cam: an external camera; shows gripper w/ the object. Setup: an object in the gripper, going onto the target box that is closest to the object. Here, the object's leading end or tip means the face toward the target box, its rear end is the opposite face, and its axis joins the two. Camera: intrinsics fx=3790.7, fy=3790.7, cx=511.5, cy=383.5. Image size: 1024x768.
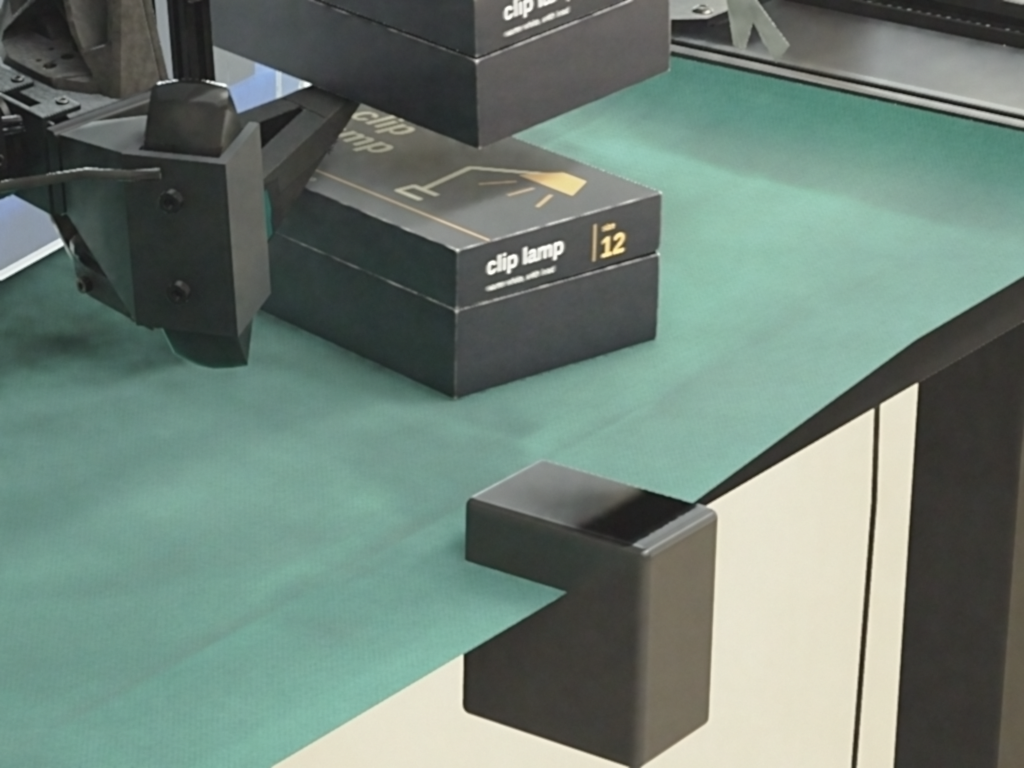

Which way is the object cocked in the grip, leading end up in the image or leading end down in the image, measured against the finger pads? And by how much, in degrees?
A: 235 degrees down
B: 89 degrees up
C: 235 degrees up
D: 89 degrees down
D
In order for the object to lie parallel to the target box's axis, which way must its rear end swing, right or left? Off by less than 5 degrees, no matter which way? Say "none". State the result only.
none
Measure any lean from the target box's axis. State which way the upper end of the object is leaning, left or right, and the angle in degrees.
Left, 2 degrees
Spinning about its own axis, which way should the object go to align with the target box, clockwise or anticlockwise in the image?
It should go clockwise.
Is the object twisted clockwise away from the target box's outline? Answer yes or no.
No
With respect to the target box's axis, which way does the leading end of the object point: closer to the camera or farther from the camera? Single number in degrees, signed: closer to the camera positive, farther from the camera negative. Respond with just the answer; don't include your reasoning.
-5
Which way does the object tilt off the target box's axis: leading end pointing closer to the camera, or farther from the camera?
farther
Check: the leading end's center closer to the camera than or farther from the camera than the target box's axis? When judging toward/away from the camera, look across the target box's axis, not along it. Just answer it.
farther
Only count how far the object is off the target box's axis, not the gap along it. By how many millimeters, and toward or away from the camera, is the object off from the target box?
20.6 mm away from the camera.
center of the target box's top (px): (422, 164)
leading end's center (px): (427, 55)
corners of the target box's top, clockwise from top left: (188, 136), (391, 90), (664, 192), (457, 247)
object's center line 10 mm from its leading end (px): (426, 27)
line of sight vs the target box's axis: 72 degrees
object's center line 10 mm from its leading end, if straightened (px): (427, 26)
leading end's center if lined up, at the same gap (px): (423, 73)
